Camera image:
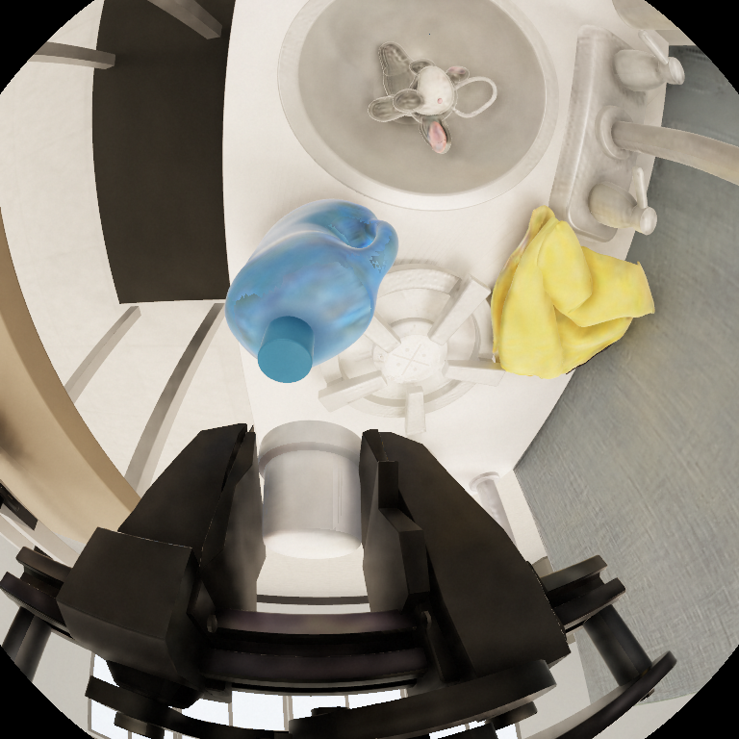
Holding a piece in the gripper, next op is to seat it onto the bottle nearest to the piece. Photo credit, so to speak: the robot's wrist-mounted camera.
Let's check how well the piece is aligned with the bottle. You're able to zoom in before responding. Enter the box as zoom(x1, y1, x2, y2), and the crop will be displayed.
zoom(120, 240, 490, 610)
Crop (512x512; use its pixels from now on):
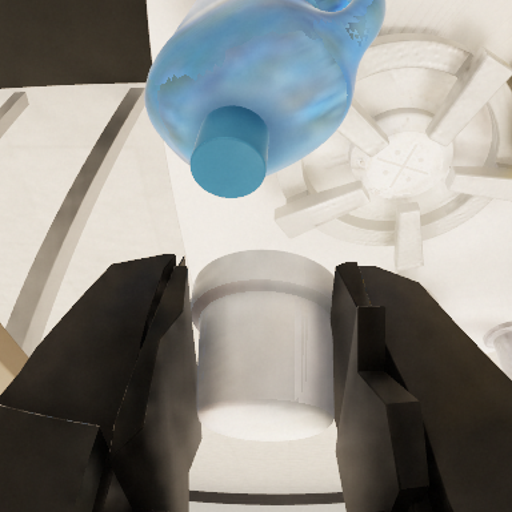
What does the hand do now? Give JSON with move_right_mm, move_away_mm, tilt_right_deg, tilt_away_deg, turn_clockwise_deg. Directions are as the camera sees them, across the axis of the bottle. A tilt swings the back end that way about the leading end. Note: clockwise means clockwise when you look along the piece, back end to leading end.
{"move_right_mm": -9.6, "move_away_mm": -7.4, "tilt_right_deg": 0, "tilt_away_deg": -2, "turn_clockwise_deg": 0}
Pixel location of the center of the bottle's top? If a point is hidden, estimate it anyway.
(227, 170)
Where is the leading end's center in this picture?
(267, 294)
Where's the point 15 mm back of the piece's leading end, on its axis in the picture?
(265, 373)
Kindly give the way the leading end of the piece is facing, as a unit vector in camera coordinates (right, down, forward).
[-0.08, -0.65, 0.75]
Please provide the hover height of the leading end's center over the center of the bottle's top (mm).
23.5
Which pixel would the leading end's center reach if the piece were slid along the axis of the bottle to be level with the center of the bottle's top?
(270, 203)
